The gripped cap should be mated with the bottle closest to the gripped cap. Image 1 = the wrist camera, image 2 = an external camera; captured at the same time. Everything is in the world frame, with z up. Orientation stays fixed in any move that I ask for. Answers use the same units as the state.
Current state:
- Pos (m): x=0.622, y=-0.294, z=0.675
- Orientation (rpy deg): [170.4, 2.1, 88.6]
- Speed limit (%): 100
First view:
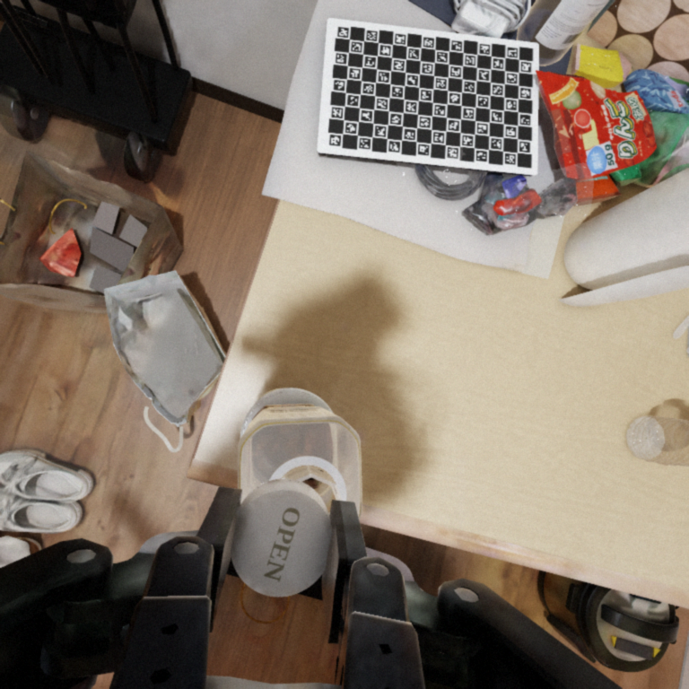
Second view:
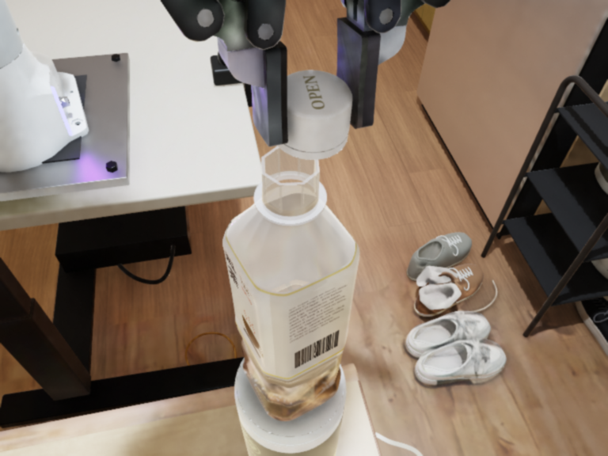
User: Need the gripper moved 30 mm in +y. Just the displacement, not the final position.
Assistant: x=0.000, y=0.030, z=0.000
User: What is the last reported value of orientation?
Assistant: [170.4, 2.1, 88.6]
